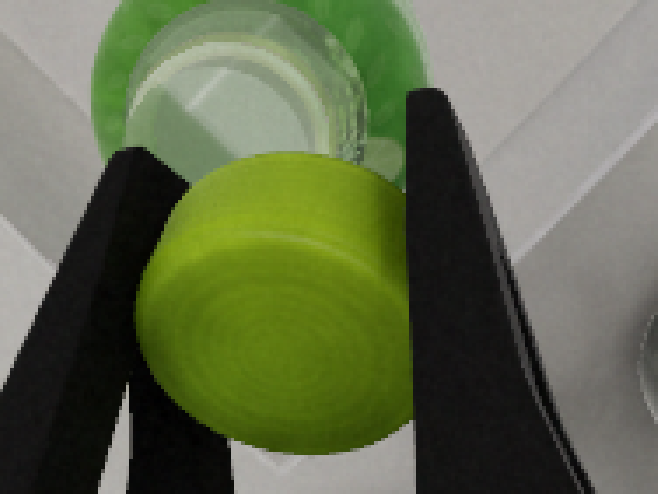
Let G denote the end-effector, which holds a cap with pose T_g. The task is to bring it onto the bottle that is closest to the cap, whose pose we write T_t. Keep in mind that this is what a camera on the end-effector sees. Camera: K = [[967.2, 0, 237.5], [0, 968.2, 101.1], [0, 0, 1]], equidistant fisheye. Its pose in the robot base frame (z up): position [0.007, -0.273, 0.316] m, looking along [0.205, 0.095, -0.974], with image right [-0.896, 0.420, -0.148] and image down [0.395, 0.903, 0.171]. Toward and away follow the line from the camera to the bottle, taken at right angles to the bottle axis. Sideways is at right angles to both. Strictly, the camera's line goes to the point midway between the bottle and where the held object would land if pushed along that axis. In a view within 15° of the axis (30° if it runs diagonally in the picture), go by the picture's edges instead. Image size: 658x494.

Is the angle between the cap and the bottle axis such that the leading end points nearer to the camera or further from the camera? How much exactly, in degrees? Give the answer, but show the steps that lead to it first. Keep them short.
Leading end at [305, 279]
10 mm back along its center line: [285, 343]
If it were straight, that would be at [296, 316]
The difference has a component of 31.3 px further from the camera
At about 9.85 px/mm, that's 31.3 / 9.85 = 3.2 mm
Its back end leans asin(3.2 / 10) = 19° that way, so its leading end points nearer to the camera
Final answer: nearer, 19 deg
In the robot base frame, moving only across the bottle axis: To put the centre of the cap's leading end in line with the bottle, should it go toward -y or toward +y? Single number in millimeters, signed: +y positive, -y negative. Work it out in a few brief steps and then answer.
Move to the right ≈ -15.3 mm, along [-0.66, 0.75, 0.00]
Move further from the camera ≈ 2.1 mm, along [0.75, 0.66, 0.00]
y: -15.3 × 0.75 + 2.1 × 0.66 = -10.1 mm
Final answer: -10.1
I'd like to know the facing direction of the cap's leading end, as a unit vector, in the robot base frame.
[-0.22, -0.23, -0.95]
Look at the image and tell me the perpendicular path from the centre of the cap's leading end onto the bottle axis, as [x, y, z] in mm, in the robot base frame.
[11.6, -10.1, 0.0]
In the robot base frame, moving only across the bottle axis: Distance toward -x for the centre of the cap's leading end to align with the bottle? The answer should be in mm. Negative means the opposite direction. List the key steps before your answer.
Move to the right ≈ -15.3 mm, along [-0.66, 0.75, 0.00]
Move further from the camera ≈ 2.1 mm, along [0.75, 0.66, 0.00]
x: -15.3 × -0.66 + 2.1 × 0.75 = 11.7 mm
Final answer: -11.7
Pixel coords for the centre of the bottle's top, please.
[214, 162]
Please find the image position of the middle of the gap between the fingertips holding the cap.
[289, 139]
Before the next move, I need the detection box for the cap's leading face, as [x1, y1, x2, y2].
[162, 151, 453, 386]
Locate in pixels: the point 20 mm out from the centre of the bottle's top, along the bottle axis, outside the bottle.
[184, 202]
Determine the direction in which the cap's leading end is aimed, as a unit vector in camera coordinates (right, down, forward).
[0.24, -0.46, 0.86]
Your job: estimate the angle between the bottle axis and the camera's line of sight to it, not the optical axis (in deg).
17 deg
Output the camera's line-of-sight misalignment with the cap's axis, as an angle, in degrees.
39 deg
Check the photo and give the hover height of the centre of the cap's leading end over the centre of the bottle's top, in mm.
31.4 mm
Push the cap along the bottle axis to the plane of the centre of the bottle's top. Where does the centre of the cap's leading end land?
[324, 197]
